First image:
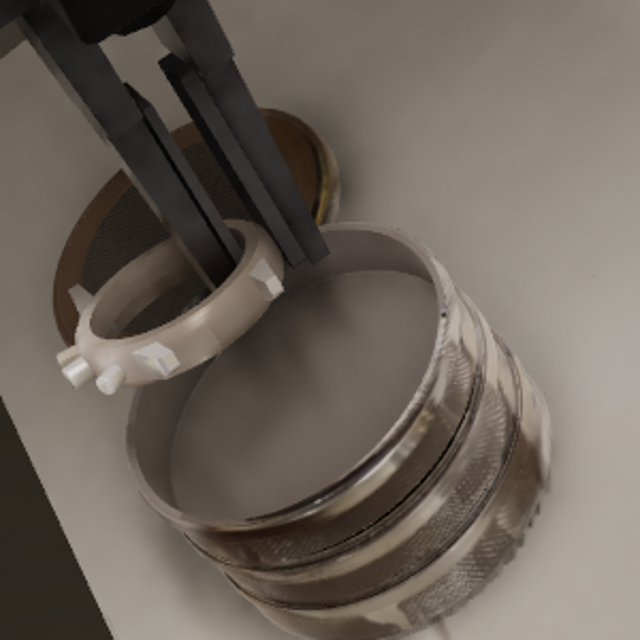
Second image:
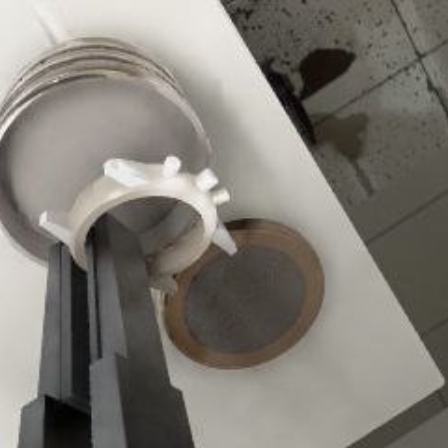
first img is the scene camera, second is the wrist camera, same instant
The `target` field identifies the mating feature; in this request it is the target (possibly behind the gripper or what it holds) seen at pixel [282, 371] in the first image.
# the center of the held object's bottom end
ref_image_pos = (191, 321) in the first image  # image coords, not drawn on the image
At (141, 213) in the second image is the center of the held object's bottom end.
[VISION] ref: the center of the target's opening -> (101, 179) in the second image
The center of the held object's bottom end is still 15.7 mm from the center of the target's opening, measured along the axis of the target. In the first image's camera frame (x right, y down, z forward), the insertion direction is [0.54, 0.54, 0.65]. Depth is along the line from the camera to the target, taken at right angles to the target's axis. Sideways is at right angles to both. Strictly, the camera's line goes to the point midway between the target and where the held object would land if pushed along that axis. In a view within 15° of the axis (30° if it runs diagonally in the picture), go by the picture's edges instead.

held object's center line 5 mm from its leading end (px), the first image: (177, 299)
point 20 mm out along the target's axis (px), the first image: (224, 306)
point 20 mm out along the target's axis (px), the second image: (104, 215)
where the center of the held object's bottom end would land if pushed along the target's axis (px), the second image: (135, 185)
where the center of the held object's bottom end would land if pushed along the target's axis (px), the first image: (236, 371)
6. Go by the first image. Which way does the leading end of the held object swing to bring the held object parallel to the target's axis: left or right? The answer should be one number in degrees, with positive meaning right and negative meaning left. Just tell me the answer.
+9
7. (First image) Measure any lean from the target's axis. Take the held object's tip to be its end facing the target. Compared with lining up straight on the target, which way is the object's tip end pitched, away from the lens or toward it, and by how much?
Toward the lens, 15°
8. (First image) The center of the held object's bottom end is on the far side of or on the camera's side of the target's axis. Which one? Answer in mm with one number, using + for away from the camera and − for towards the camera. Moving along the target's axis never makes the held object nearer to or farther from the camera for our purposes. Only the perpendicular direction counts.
+8.7
